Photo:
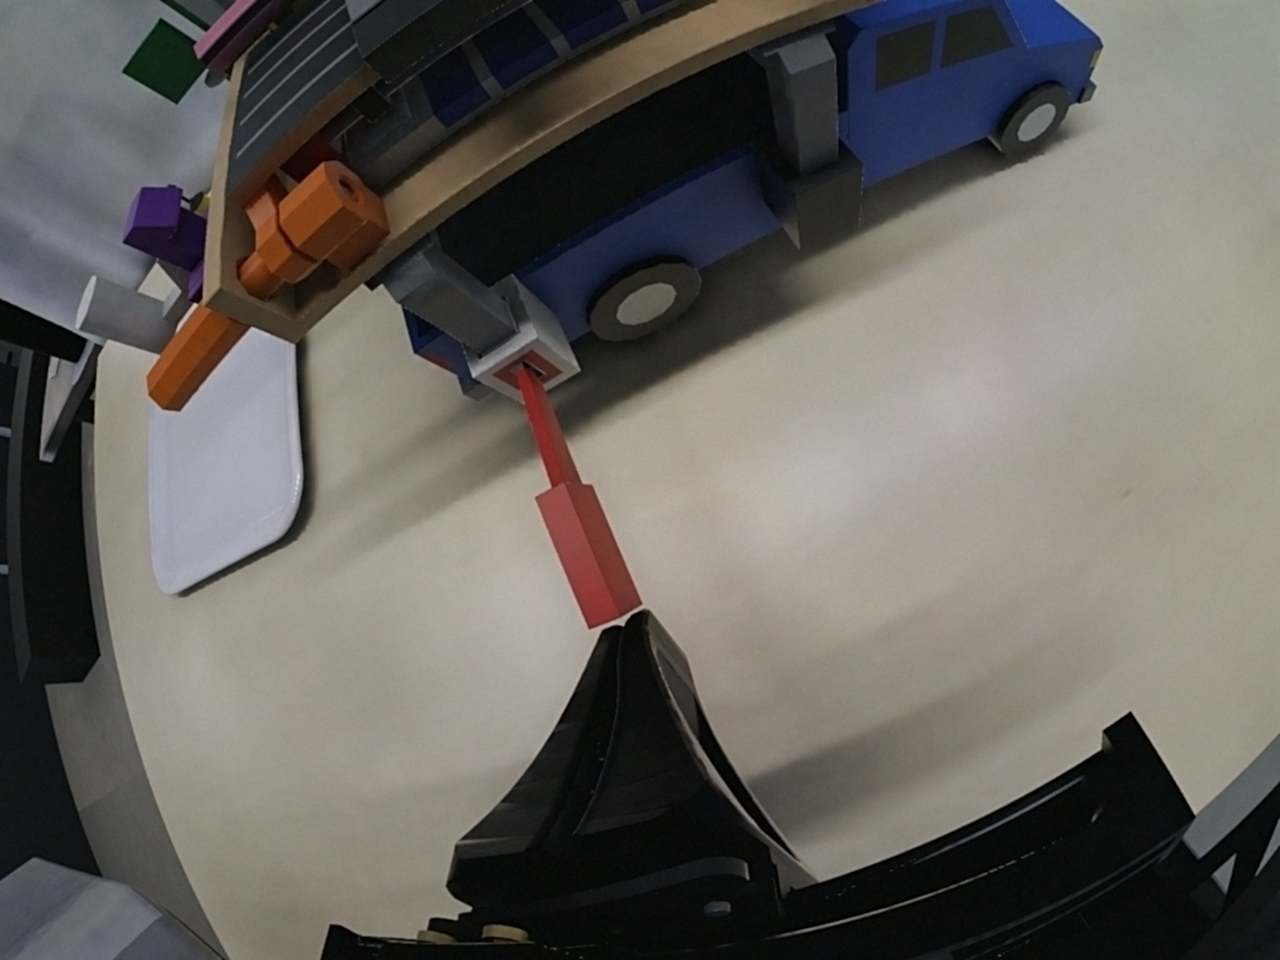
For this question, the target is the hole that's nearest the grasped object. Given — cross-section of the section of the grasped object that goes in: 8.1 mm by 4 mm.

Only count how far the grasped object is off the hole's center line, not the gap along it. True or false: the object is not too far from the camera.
True

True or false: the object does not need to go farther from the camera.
False

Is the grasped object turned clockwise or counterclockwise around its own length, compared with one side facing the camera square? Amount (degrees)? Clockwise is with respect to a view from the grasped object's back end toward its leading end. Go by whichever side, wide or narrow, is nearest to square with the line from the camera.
Counterclockwise, 22.2°

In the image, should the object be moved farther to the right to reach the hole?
Yes

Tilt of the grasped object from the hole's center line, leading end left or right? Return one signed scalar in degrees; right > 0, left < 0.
-0.6

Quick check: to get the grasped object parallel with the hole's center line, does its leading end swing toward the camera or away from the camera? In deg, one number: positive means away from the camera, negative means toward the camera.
+5.0

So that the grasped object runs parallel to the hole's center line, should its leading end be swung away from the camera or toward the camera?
Away
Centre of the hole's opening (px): (528, 373)
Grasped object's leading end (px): (525, 370)
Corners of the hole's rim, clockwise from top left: (510, 370), (525, 361), (546, 375), (532, 383)
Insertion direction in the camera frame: [-0.38, -0.89, 0.25]
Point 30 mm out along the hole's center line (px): (563, 462)
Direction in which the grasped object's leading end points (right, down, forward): [-0.39, -0.91, 0.16]
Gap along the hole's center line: 2 mm
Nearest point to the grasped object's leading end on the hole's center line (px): (531, 379)
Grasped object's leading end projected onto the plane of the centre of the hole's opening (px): (522, 364)
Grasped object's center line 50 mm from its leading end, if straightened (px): (588, 534)
